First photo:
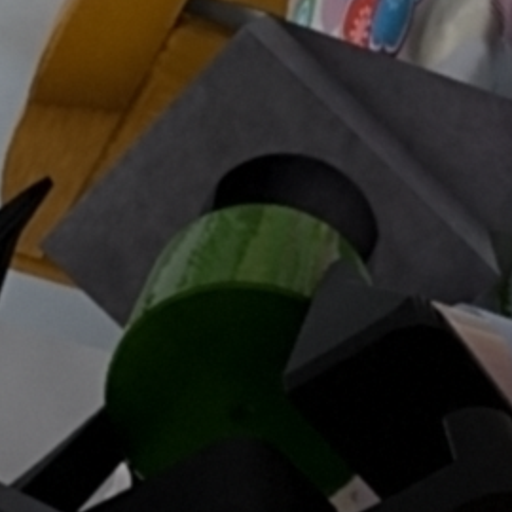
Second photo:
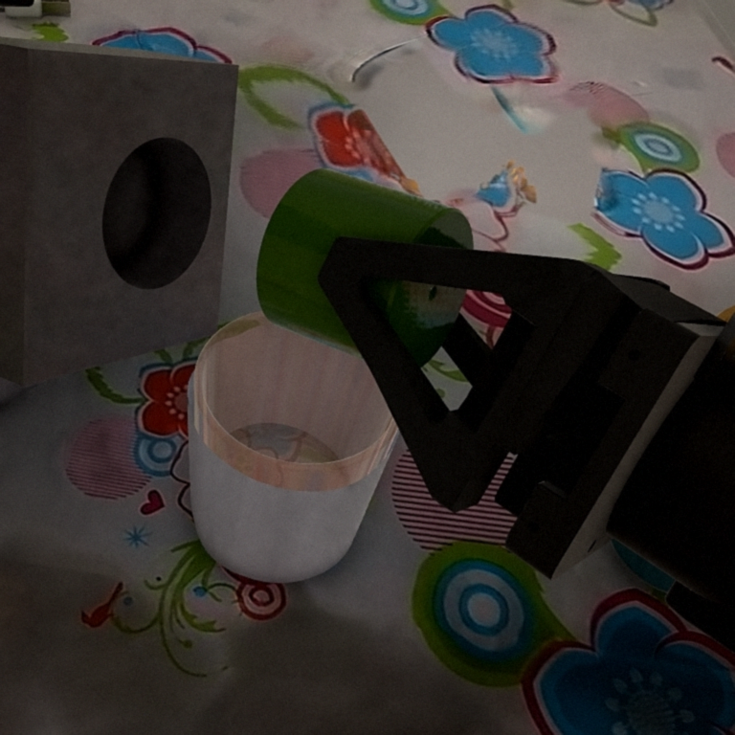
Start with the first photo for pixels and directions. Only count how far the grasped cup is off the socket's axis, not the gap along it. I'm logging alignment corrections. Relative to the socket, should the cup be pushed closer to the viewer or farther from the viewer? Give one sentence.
It should be pushed farther from the viewer.
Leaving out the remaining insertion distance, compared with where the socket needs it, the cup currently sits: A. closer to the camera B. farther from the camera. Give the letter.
A
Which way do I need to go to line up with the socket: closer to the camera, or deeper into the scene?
Deeper into the scene.
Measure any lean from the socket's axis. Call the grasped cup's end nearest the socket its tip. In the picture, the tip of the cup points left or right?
left
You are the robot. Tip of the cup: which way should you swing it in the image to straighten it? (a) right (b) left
a
